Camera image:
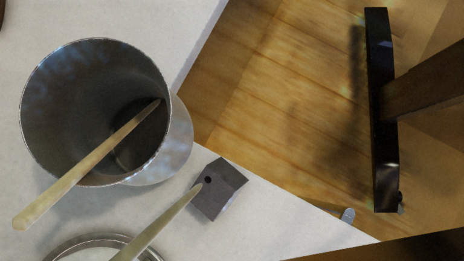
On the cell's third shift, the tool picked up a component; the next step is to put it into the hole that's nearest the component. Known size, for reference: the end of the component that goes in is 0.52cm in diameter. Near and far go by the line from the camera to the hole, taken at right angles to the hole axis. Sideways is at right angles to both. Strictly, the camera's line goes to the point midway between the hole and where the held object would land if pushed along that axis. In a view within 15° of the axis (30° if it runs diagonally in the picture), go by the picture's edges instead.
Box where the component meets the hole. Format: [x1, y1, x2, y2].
[150, 140, 250, 240]
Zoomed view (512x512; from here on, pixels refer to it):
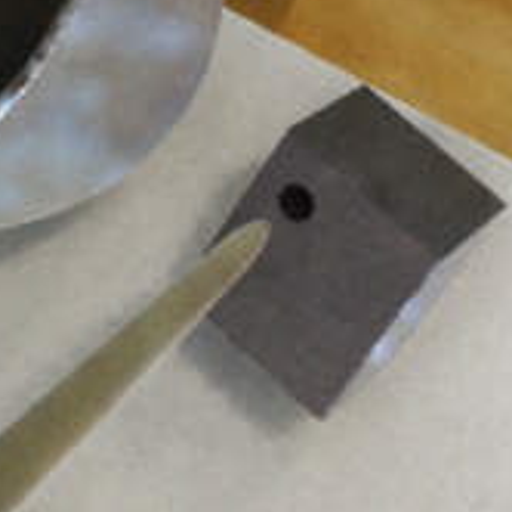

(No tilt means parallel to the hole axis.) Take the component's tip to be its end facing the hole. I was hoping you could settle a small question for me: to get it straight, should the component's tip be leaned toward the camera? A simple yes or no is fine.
Yes

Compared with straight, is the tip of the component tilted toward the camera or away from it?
The tip is tilted 20° away from the camera.

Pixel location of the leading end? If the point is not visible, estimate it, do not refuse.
(262, 227)

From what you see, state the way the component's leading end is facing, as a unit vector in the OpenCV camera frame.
[0.09, -0.03, 1.00]

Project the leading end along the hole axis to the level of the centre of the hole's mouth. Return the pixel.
(298, 203)
